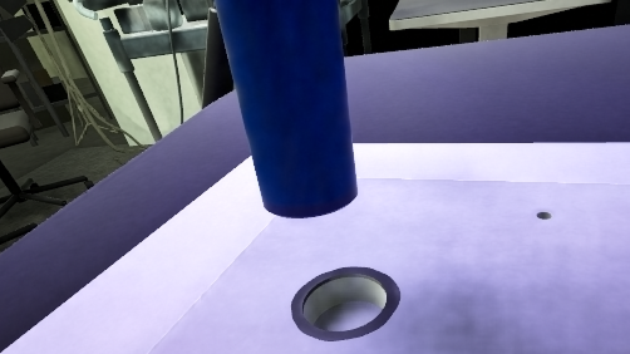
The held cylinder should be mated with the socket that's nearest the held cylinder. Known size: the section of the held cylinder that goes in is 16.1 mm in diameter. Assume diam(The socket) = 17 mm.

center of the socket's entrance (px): x=344, y=300
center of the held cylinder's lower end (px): x=311, y=199
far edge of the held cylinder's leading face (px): x=307, y=183
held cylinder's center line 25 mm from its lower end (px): x=281, y=30
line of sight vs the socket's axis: 49°
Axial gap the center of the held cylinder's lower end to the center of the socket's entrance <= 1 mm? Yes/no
no
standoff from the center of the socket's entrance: 22 mm
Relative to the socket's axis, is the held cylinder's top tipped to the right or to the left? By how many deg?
right, 3°
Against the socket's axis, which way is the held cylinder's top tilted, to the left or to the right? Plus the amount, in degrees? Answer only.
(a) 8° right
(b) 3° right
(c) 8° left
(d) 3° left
b
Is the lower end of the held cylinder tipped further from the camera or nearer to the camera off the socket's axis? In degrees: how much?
nearer, 5°
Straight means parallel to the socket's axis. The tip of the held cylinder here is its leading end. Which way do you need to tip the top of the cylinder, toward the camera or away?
toward
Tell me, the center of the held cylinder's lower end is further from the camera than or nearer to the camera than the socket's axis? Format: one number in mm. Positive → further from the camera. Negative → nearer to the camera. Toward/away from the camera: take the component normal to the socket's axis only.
2
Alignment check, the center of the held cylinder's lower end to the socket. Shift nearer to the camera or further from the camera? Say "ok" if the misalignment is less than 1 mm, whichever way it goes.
nearer
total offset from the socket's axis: 2 mm
